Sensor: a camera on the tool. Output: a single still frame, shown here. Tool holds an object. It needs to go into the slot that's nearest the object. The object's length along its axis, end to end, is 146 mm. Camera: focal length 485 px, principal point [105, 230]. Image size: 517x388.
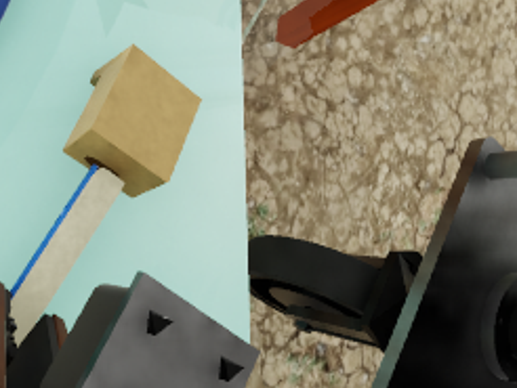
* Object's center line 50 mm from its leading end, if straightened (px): [48, 306]

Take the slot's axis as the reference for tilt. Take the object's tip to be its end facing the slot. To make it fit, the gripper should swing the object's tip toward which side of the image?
Left
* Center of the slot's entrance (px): [102, 168]
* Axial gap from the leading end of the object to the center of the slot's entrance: 1.3 mm
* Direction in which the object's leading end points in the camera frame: [0.53, -0.84, 0.12]
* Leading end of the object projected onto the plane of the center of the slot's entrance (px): [111, 169]
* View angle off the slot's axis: 61°
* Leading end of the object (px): [110, 172]

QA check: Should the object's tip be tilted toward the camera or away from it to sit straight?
The tip should be tilted 16° away from the camera.

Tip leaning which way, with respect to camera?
Toward the camera.
